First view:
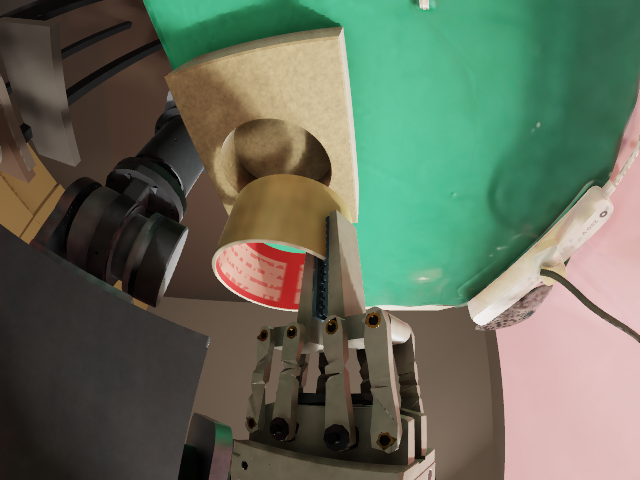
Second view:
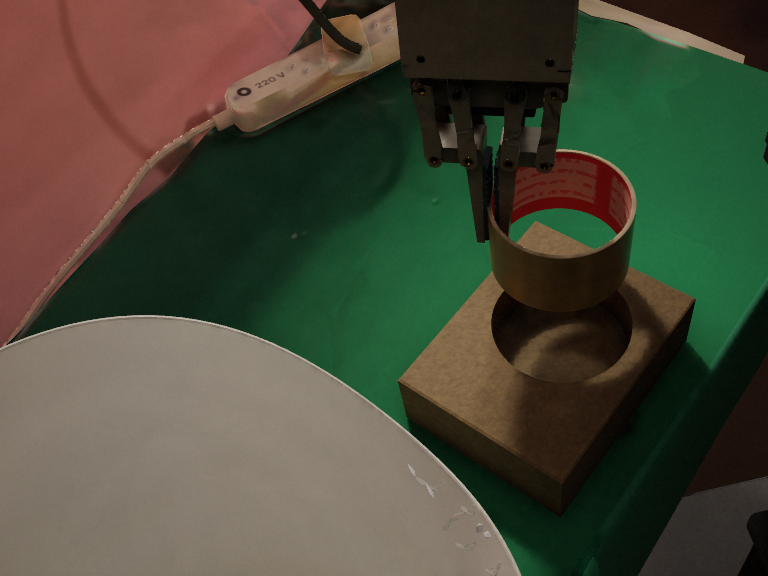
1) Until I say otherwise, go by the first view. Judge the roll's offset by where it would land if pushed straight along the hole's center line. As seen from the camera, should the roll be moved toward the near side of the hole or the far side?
near

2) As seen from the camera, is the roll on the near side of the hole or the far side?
far

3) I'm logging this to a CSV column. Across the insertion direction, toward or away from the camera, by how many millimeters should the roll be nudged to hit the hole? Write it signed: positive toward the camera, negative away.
11.6

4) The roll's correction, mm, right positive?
-22.9 mm

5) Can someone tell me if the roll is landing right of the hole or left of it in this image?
It's landing right of it.
